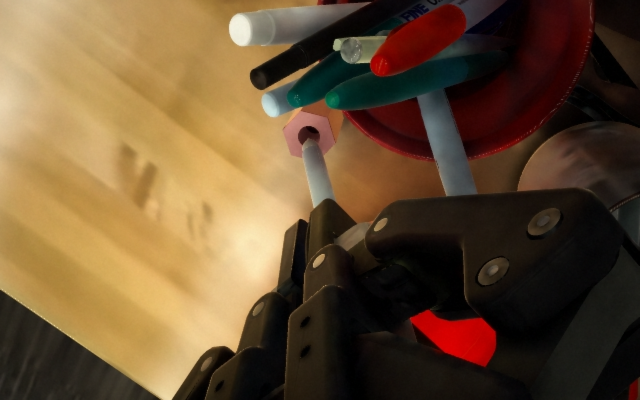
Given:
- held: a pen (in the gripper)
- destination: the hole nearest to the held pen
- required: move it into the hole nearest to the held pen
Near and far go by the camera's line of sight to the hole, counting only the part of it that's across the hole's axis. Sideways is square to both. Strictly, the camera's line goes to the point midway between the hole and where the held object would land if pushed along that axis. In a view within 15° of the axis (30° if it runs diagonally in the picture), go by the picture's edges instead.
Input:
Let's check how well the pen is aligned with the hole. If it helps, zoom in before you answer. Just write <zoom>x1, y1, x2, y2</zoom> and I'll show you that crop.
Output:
<zoom>250, 90, 350, 190</zoom>
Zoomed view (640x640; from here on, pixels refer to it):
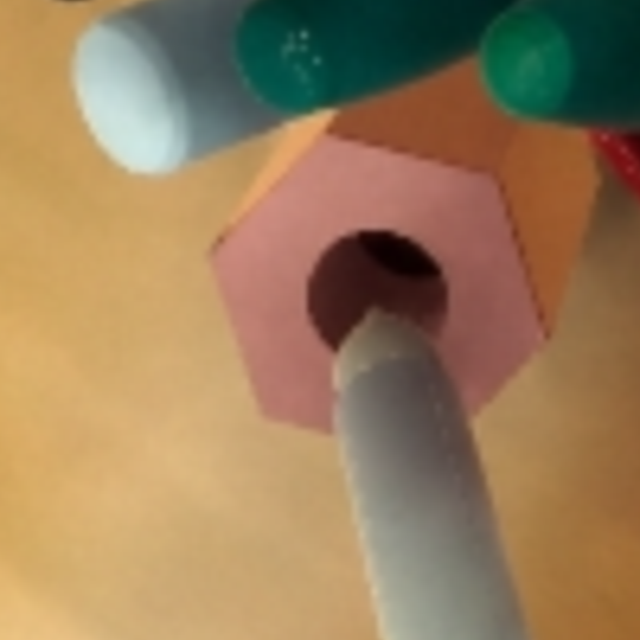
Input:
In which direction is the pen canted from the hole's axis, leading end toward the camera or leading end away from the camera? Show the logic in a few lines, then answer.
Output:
Leading end at (373, 310)
30 mm back along its center line: (433, 547)
If it were straight, that would be at (306, 450)
The difference has a component of 40.9 px away from the camera
At about 16.36 px/mm, that's 40.9 / 16.36 = 2.5 mm
Its tail end leans asin(2.5 / 30) = 5° that way, so its leading end points toward the camera
So: Toward
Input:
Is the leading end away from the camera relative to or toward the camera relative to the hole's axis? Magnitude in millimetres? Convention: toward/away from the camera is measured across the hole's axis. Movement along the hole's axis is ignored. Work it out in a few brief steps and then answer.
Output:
Leading end at (373, 310), hole at (377, 299)
Gap along the axis ≈ 1.4 mm
Pushed straight in, it lands at (376, 304)
Its miss has a component of 4.5 px away from the camera
Scale that way ≈ 14.82 px/mm
Offset = 4.5 / 14.82 = 0.3 mm
So: 0.3 mm away
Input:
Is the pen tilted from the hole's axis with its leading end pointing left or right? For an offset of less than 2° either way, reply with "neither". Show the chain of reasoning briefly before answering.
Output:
Leading end at (373, 310)
30 mm back along its center line: (433, 547)
If it were straight, that would be at (306, 450)
The difference has a component of 157.1 px right
At about 17.38 px/mm, that's 157.1 / 17.38 = 9.0 mm
Its tail end leans asin(9.0 / 30) = 17° that way, so its leading end points left
So: Left
